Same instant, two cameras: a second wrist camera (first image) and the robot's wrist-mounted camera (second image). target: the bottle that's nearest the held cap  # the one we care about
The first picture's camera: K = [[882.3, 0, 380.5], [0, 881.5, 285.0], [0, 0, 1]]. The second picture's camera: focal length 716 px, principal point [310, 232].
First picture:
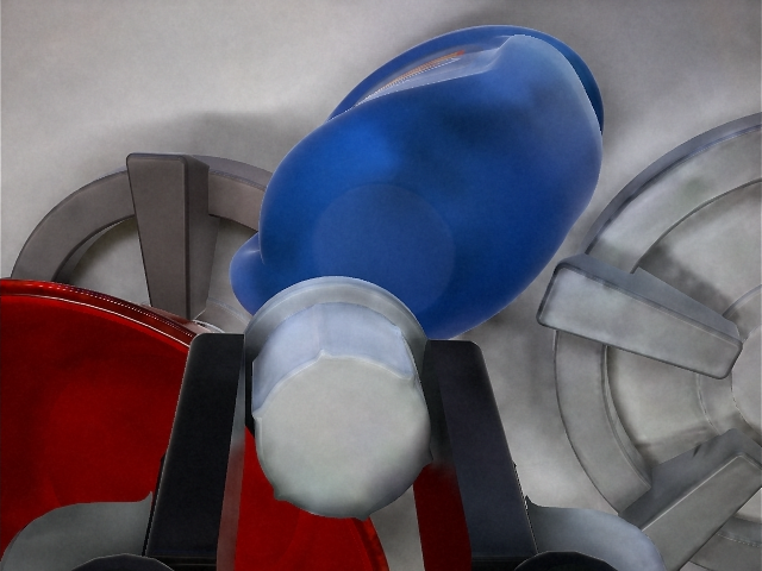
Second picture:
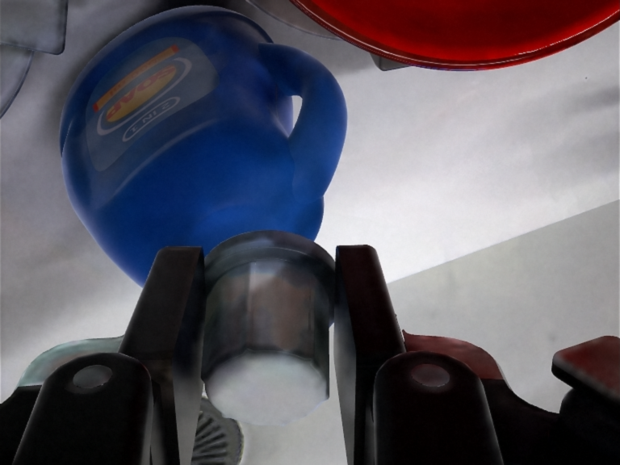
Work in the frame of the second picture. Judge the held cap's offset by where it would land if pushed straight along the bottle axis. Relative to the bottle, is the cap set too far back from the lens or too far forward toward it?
Too far forward toward the lens, 7.7 mm.
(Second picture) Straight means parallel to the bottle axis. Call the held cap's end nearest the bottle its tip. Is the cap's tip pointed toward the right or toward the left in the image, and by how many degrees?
Toward the right, 20°
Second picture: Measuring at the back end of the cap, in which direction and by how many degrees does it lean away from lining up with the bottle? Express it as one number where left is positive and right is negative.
+20°
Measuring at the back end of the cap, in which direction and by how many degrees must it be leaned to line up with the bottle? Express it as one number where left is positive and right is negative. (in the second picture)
-20°
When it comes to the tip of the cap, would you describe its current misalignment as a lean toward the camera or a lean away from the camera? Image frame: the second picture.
Toward
